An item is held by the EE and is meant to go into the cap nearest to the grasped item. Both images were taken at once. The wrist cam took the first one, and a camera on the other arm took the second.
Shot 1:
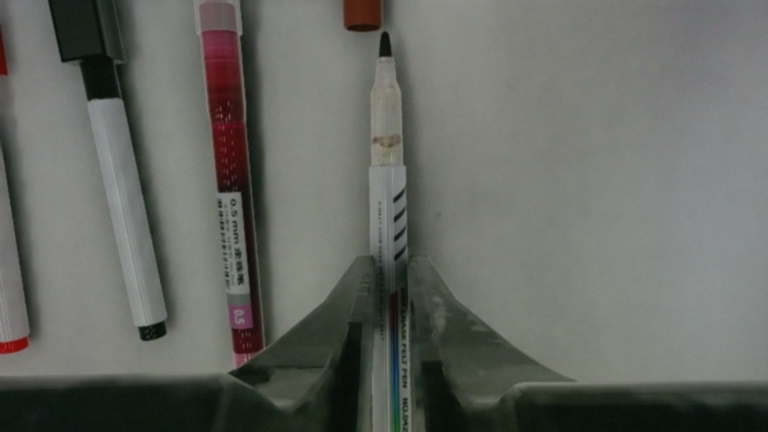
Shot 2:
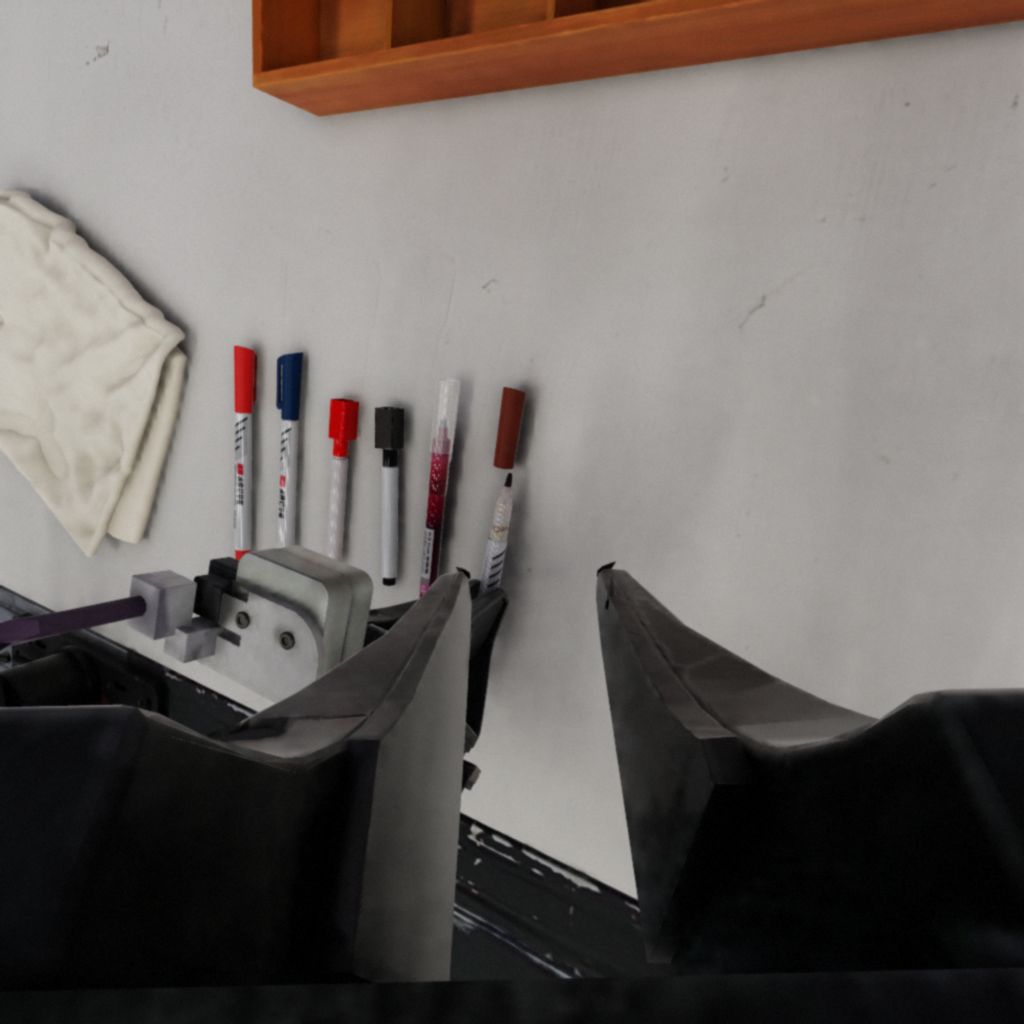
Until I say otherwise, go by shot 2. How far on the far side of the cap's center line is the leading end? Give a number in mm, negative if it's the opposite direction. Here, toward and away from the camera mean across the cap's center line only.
-5.2

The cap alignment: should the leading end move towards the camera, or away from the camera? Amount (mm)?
Away, 5.2 mm

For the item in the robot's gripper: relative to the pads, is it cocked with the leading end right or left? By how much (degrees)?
0 deg

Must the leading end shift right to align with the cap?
No

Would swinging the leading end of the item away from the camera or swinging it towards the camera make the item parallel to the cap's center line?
Towards
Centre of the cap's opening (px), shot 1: (363, 28)
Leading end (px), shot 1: (385, 31)
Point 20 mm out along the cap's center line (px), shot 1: (365, 101)
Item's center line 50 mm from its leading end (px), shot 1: (388, 214)
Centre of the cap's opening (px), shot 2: (503, 466)
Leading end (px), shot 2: (510, 473)
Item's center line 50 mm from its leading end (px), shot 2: (493, 563)
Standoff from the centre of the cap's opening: 1.6 mm
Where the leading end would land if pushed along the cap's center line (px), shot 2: (510, 470)
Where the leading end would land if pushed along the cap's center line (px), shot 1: (384, 25)

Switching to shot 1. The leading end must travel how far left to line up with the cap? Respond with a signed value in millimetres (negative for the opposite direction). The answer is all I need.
6.0
